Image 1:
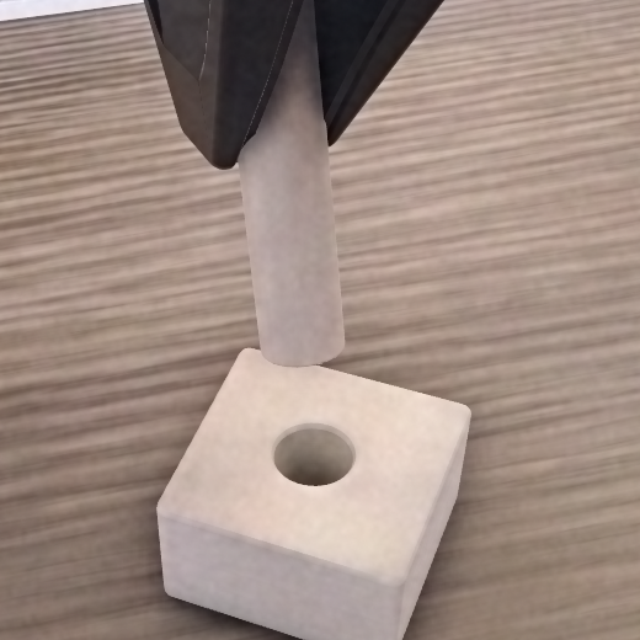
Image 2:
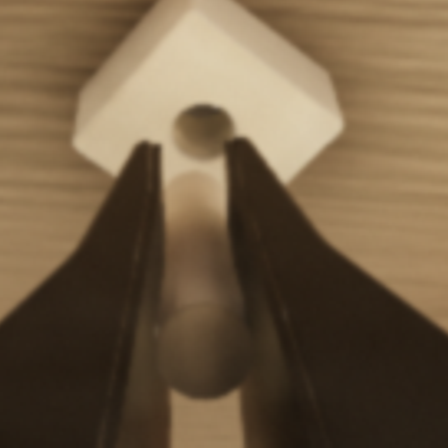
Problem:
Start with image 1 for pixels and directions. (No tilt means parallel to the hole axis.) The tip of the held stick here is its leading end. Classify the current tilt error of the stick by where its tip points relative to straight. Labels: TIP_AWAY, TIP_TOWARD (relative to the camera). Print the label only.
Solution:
TIP_TOWARD

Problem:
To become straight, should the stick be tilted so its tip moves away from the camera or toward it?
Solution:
It should be tilted so its tip moves away from the camera.

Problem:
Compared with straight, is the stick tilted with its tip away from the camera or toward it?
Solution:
It's tilted with its tip toward the camera.

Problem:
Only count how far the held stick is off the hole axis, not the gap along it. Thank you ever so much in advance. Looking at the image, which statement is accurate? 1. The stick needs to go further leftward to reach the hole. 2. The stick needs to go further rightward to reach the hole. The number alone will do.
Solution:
2

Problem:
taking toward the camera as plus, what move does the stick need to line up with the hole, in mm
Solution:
-1.0 mm

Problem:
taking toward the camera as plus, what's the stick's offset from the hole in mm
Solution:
+1.0 mm

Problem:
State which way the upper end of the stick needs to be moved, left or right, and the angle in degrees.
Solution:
Right, 7.1 degrees
